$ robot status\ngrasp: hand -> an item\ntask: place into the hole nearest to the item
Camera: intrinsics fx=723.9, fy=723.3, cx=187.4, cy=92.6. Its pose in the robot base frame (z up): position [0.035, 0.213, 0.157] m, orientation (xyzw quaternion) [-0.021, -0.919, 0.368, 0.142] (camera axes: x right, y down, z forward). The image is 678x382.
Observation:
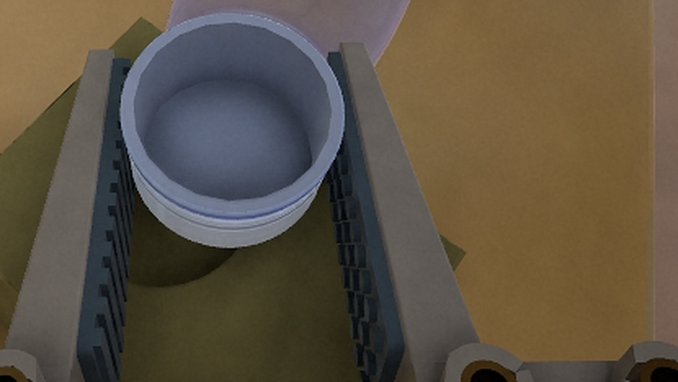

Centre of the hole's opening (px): (159, 188)
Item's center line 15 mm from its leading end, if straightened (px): (231, 123)
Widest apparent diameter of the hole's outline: 195 px
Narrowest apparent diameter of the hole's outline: 184 px
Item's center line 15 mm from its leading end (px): (230, 122)
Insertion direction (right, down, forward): [-0.01, 0.45, 0.89]
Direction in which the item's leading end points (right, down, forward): [0.00, 0.46, 0.89]
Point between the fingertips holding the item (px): (226, 94)

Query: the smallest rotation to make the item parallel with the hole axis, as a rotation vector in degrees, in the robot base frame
[0, -1, 0]

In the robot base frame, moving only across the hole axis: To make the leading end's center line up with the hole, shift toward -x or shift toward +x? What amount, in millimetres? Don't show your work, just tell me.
+x, 11.7 mm

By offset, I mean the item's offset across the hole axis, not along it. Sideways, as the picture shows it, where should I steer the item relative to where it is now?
Further left

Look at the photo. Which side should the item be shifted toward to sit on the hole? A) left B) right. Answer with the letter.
A
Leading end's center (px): (226, 158)
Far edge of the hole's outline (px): (164, 101)

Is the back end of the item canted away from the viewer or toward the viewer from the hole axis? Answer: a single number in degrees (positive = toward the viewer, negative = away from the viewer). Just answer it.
0

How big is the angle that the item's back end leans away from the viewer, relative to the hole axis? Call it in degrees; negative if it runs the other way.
0

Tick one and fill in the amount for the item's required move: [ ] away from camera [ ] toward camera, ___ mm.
Toward camera, 1.7 mm

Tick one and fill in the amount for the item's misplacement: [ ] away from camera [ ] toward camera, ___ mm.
Away from camera, 1.7 mm

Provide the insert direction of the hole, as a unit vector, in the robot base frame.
[-0.27, -0.27, -0.92]
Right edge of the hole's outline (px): (256, 192)

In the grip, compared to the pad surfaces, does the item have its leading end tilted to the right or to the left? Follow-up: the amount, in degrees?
Left, 2°
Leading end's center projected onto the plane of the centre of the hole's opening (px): (222, 182)

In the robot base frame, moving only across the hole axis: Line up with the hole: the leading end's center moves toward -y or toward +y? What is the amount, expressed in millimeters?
-y, 0.4 mm
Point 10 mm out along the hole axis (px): (158, 170)
